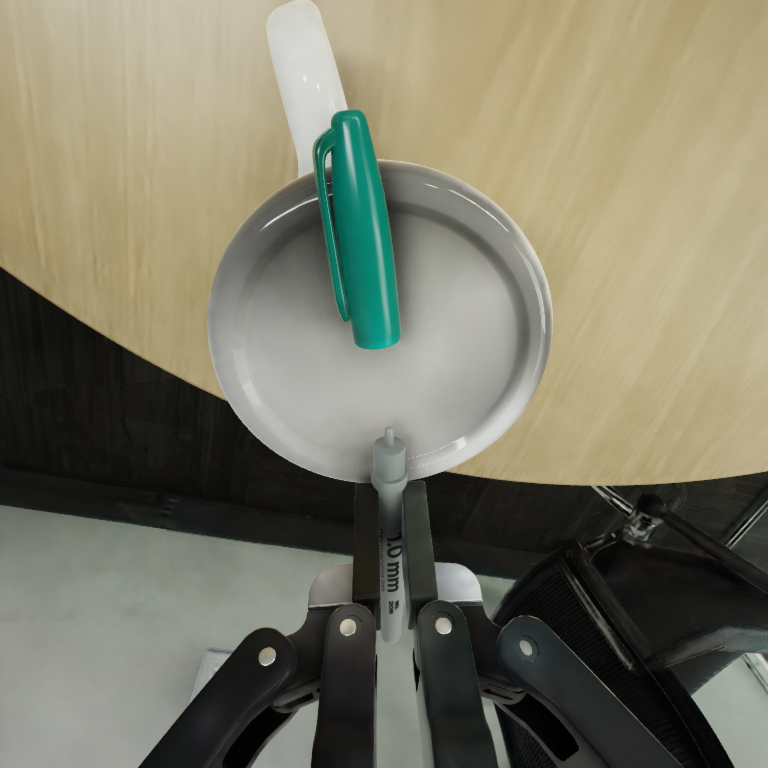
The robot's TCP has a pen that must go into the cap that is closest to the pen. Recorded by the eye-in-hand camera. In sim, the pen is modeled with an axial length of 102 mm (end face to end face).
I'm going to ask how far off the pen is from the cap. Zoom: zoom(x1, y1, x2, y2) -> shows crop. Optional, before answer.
zoom(220, 310, 510, 600)
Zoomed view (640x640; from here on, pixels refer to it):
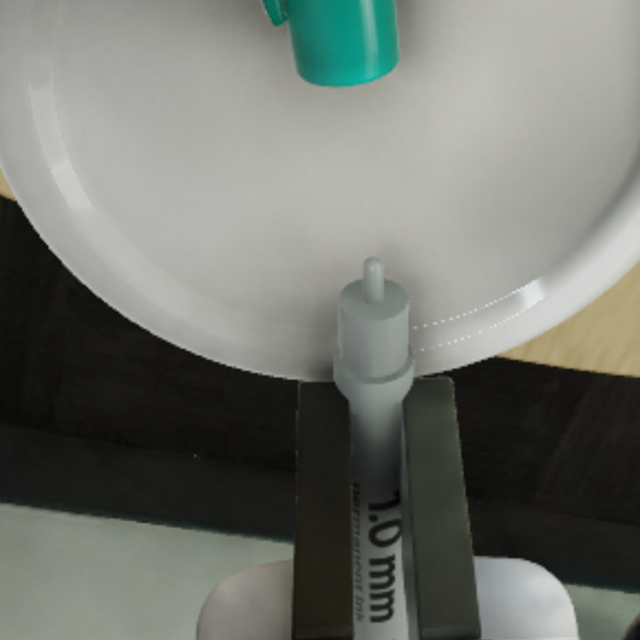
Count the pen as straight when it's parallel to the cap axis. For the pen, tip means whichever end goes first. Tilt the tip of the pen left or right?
Left
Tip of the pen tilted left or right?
Right
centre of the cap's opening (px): [347, 64]
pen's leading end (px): [373, 258]
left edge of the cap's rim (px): [301, 70]
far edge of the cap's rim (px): [345, 45]
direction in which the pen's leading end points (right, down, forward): [-0.01, -0.87, -0.50]
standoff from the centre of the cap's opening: 28.2 mm
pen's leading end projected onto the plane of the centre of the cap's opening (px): [346, 64]
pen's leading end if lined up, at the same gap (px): [374, 258]
